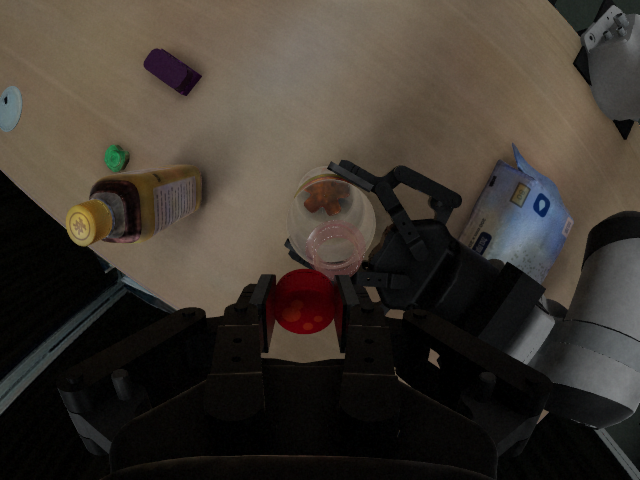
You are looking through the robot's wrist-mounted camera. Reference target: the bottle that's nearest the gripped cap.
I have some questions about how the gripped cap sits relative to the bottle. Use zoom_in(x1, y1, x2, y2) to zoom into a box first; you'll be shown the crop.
zoom_in(210, 200, 400, 390)
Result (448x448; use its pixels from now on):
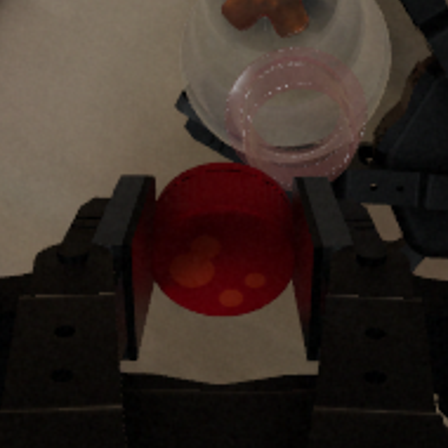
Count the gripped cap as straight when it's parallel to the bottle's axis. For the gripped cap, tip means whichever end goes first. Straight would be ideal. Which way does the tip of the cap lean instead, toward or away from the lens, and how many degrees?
Toward the lens, 12°
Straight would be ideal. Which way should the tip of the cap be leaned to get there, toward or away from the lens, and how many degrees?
Away from the lens, 12°
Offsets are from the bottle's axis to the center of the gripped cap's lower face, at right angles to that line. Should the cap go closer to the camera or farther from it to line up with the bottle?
Closer
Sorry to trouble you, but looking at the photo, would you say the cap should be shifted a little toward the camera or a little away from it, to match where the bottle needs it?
toward
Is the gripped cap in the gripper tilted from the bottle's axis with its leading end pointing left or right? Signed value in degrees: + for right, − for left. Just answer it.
0
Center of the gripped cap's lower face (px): (223, 219)
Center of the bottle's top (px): (300, 138)
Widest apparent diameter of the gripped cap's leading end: 139 px
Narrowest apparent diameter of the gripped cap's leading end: 110 px
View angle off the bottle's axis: 20°
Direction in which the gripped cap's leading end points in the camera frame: [-0.04, -0.47, 0.88]
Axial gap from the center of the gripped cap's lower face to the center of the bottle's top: 6.5 mm
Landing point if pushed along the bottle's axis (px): (223, 206)
